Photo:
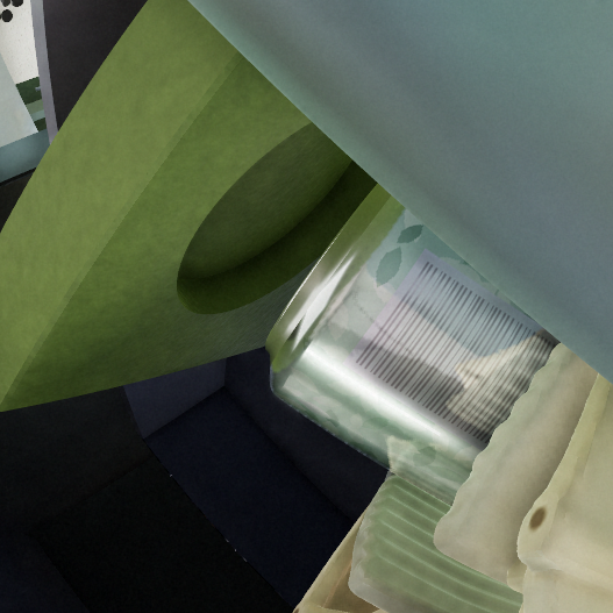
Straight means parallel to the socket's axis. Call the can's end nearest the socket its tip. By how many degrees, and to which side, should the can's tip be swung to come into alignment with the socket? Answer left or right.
10 degrees, right
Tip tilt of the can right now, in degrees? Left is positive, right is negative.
+10°
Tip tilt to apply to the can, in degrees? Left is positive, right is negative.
-10°
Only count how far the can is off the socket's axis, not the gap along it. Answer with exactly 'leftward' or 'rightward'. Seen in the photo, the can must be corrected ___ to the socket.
rightward
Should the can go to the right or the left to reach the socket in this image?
The right
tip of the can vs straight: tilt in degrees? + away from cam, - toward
-13°
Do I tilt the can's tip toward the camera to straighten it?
No.
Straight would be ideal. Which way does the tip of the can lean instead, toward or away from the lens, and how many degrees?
Toward the lens, 13°
